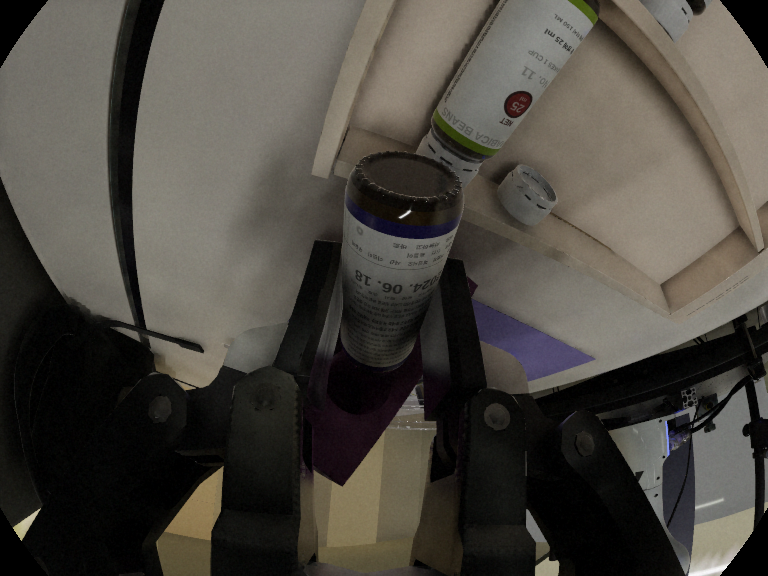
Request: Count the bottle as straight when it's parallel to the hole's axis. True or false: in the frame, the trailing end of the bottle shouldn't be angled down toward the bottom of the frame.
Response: False

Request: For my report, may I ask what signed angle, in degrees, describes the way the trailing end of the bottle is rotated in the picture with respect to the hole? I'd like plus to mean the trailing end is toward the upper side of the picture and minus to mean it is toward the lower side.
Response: +11°

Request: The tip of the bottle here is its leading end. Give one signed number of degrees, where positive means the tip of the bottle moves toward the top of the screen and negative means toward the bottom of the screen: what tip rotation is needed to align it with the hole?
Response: 11

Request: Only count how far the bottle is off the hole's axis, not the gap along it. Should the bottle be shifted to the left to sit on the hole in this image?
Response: Yes

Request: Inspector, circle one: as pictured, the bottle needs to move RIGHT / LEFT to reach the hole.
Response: Left

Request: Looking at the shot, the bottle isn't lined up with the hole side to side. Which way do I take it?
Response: Left

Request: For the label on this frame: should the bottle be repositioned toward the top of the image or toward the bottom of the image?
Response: Bottom

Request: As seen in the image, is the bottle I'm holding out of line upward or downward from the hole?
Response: upward

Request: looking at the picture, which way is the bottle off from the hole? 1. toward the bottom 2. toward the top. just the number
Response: 2

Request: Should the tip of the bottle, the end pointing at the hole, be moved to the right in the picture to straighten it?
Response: No

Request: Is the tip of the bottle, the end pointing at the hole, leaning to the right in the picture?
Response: Yes
